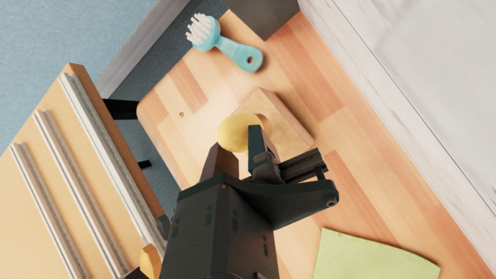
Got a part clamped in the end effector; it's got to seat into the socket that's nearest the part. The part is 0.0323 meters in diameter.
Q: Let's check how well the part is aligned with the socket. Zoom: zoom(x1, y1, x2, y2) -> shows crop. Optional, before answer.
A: zoom(190, 60, 290, 160)
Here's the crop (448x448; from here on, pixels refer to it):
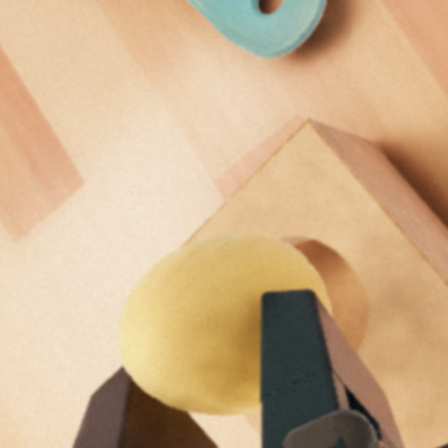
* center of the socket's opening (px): (291,314)
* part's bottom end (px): (247,321)
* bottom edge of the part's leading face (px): (263,408)
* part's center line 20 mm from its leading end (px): (206,329)
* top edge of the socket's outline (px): (277,237)
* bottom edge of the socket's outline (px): (305,390)
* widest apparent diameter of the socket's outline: 156 px
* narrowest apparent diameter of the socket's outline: 145 px
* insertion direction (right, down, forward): [0.37, -0.10, 0.92]
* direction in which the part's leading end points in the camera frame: [0.32, -0.09, 0.94]
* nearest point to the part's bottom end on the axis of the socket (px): (232,325)
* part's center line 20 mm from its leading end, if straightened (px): (200,330)
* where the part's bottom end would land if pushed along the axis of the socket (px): (304,311)

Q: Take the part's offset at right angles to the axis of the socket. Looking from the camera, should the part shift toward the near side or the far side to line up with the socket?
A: Far side

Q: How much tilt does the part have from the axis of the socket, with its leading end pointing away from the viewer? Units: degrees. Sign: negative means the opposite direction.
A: 3

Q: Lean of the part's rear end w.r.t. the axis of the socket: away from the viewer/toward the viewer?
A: toward
